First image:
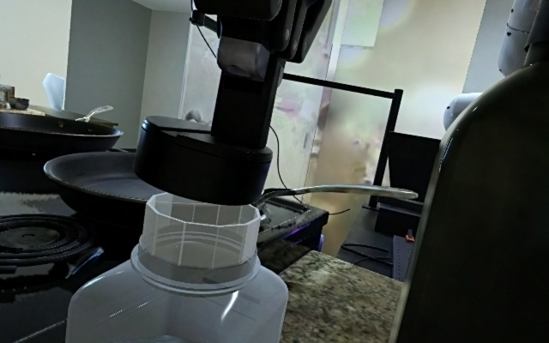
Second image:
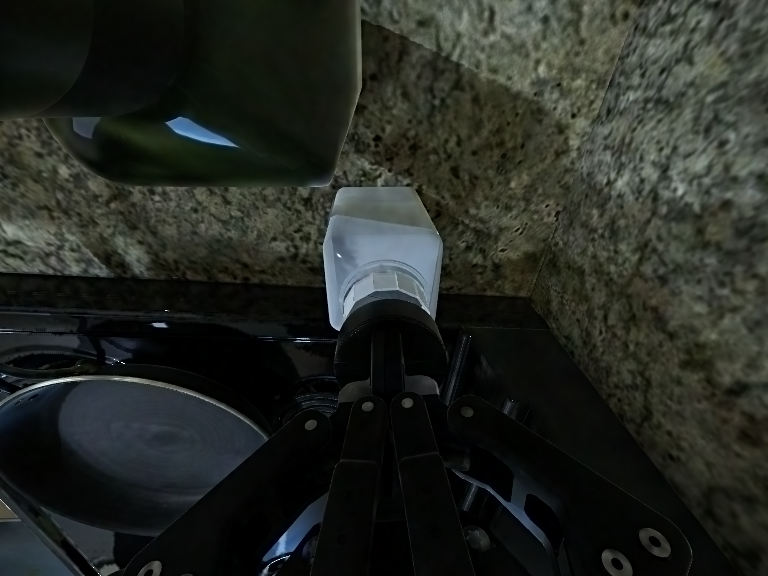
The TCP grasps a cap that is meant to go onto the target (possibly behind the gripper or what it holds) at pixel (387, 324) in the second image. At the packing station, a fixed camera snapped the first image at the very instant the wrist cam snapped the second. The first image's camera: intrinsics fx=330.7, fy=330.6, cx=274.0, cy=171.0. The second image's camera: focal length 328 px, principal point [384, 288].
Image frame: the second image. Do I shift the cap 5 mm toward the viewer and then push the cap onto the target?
Not yet. Tilt the cap's tail end 7° away from the viewer, pivoting on its leading end. Then make that move, and slide it straight on.
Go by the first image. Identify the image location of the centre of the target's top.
[206, 206]
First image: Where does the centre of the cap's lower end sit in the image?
[199, 181]
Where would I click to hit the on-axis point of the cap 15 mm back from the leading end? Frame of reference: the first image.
[208, 148]
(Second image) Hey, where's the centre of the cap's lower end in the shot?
[388, 344]
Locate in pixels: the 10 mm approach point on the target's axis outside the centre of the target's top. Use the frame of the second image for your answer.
[388, 336]
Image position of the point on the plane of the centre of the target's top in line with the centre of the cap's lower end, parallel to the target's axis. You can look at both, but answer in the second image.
[387, 331]
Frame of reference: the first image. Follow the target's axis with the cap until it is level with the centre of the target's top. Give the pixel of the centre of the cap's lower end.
[196, 203]
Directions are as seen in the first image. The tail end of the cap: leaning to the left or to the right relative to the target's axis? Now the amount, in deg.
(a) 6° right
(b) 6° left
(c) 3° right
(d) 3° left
a
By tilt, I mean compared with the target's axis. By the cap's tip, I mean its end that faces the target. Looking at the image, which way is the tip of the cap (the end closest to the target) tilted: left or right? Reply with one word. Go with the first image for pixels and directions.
left
